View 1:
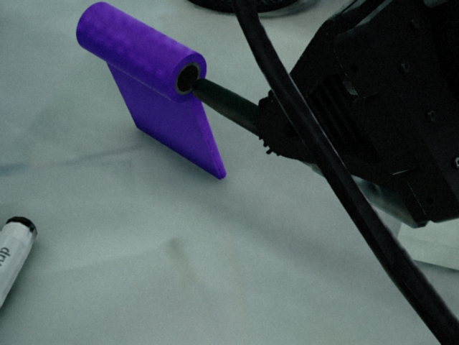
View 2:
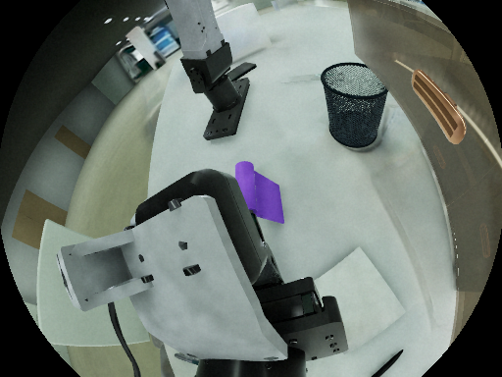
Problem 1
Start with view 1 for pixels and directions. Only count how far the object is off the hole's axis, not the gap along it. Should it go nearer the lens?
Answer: Yes

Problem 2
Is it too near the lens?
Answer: No

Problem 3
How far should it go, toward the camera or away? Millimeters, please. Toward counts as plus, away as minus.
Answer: +5 mm

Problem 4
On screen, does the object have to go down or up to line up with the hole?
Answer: Up

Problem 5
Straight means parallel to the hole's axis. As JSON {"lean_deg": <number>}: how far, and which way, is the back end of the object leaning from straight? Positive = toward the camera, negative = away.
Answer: {"lean_deg": -13.8}
